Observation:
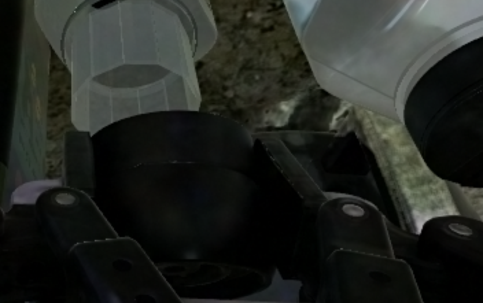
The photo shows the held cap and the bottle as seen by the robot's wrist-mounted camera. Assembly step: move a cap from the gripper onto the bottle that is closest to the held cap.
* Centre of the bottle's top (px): (134, 110)
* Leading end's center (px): (166, 150)
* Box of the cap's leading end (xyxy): [84, 109, 252, 182]
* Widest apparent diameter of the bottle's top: 129 px
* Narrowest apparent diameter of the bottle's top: 92 px
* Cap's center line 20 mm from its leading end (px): (170, 216)
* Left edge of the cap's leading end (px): (84, 156)
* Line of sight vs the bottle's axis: 44 deg
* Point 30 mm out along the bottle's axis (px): (141, 183)
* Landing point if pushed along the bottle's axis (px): (158, 98)
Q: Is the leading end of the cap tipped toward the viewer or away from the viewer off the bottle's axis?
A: Toward
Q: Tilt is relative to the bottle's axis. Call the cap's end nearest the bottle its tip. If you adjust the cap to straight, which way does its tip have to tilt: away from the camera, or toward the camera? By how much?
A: Away from the camera, 17 degrees
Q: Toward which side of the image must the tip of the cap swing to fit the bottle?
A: Left
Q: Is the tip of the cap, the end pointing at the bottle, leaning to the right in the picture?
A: Yes
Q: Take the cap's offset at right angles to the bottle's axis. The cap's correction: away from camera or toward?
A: Away from the camera.
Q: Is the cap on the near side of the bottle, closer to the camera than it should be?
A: Yes
